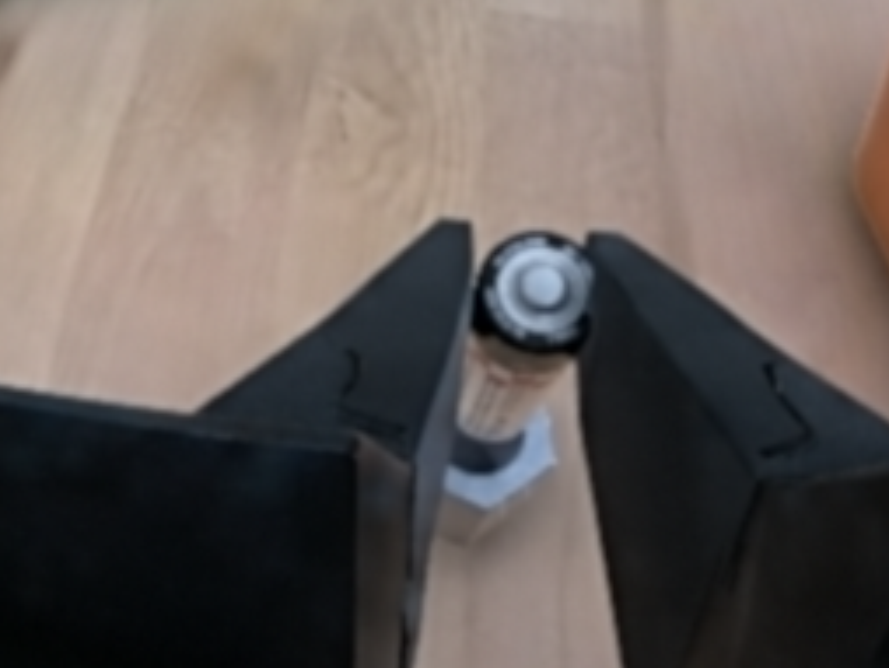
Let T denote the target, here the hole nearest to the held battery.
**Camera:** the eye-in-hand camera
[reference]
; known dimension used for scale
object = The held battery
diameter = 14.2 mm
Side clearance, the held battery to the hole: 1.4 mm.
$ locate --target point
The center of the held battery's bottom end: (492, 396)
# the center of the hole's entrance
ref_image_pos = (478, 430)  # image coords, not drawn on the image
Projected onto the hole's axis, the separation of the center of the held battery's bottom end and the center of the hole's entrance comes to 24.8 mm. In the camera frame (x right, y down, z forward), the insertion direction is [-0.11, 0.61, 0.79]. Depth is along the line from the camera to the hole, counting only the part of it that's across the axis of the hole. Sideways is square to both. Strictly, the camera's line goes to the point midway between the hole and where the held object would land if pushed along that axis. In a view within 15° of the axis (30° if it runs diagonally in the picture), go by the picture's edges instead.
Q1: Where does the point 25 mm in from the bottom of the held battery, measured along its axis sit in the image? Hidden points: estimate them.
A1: (513, 351)

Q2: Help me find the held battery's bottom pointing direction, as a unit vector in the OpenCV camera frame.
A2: [-0.05, 0.52, 0.85]

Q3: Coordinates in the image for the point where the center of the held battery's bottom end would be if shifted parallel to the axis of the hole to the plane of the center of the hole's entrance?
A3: (470, 443)

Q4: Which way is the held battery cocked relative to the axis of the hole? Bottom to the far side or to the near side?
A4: far side

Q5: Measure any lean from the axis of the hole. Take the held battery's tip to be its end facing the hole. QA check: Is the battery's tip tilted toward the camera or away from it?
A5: The tip is tilted 7° away from the camera.

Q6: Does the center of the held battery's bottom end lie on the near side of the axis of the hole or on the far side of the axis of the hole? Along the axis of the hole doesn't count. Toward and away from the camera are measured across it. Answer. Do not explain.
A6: near side
